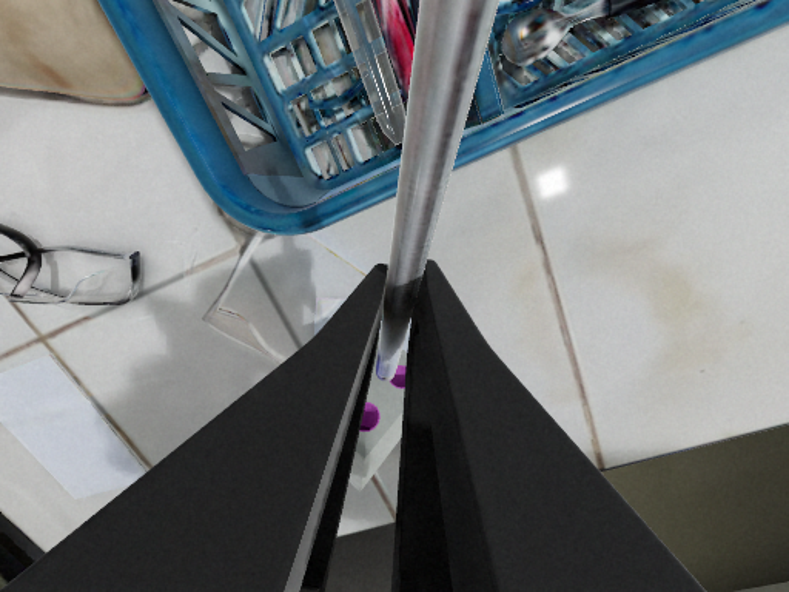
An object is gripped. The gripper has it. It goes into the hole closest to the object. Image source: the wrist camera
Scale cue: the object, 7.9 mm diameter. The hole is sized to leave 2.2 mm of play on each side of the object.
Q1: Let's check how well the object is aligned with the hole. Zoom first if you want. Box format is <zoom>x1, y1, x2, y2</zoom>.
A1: <zoom>290, 310, 450, 470</zoom>
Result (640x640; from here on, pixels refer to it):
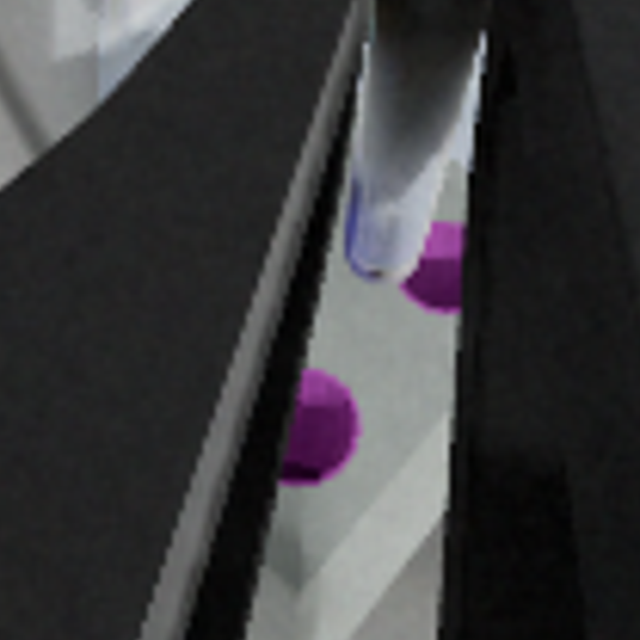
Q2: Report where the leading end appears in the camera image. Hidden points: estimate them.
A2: (382, 247)
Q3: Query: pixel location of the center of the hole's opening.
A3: (300, 424)
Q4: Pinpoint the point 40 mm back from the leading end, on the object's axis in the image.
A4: (424, 35)
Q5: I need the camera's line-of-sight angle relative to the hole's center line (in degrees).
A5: 24.6 deg
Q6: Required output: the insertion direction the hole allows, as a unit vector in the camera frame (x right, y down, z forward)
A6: [-0.12, 0.74, 0.66]
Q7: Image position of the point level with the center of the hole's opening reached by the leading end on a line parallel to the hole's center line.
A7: (357, 384)
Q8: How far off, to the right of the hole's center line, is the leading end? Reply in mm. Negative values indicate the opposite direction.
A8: +5.8
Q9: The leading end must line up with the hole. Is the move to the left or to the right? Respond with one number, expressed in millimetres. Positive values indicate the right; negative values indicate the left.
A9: -5.8
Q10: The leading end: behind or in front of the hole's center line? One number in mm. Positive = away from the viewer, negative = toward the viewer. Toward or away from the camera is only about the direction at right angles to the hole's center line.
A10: +5.6
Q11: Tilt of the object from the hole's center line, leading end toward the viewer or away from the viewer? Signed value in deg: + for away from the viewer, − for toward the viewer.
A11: +11.7
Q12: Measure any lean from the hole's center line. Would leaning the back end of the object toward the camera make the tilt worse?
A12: Yes
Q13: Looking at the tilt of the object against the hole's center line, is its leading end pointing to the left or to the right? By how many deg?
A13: Right, 0.2 deg
